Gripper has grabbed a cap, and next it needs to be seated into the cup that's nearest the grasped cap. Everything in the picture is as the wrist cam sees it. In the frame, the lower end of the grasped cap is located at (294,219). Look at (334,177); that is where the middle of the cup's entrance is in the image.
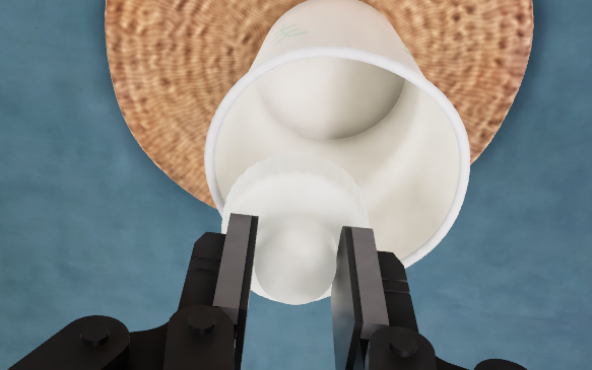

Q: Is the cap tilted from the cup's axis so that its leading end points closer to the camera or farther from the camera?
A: Farther
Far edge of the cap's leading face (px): (296,282)
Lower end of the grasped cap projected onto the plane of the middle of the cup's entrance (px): (295,202)
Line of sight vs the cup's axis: 29 degrees
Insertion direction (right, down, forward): [0.05, -0.51, 0.86]
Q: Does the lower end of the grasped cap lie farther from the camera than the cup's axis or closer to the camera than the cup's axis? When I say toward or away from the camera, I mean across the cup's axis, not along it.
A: Farther
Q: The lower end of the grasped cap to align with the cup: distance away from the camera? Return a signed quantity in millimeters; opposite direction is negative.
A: -7.9
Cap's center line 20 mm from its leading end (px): (295,254)
